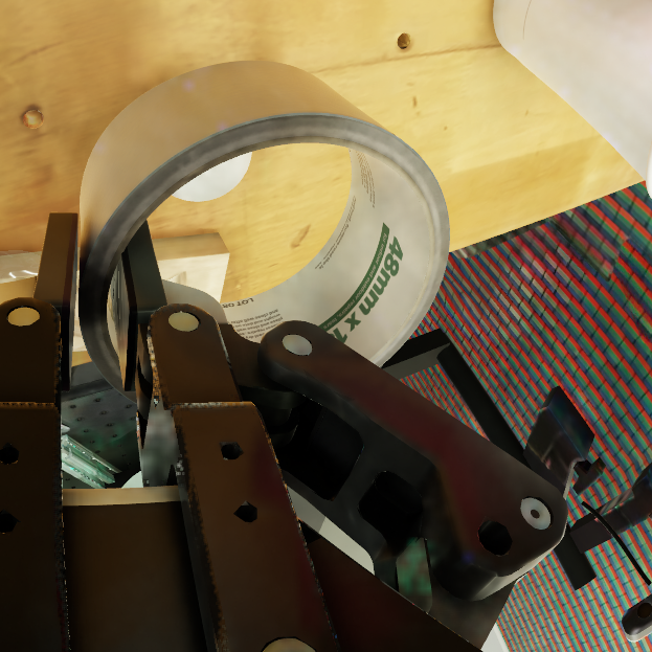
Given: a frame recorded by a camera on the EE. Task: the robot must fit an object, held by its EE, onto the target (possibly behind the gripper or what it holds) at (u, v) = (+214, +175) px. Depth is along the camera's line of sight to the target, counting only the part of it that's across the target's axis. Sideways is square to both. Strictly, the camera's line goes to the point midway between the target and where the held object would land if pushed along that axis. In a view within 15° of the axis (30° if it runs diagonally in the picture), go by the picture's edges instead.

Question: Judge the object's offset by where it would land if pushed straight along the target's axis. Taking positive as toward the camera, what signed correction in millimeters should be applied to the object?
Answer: -3 mm

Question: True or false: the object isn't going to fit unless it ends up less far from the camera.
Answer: False

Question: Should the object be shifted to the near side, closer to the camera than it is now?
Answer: No

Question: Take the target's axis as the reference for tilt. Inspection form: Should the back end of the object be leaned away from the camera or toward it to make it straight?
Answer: The back end should be leaned 10° away from the camera.
